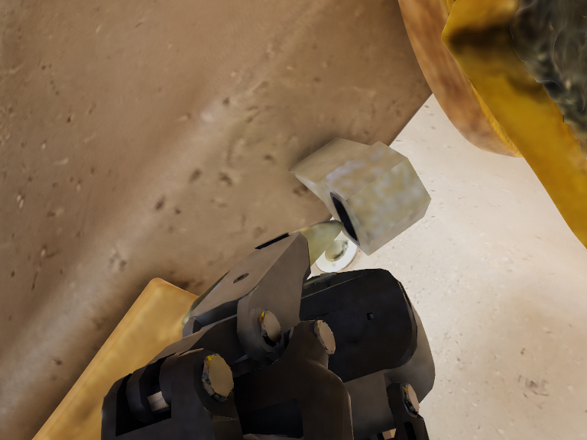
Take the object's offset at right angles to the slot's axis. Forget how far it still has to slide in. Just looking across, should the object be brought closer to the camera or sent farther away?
closer
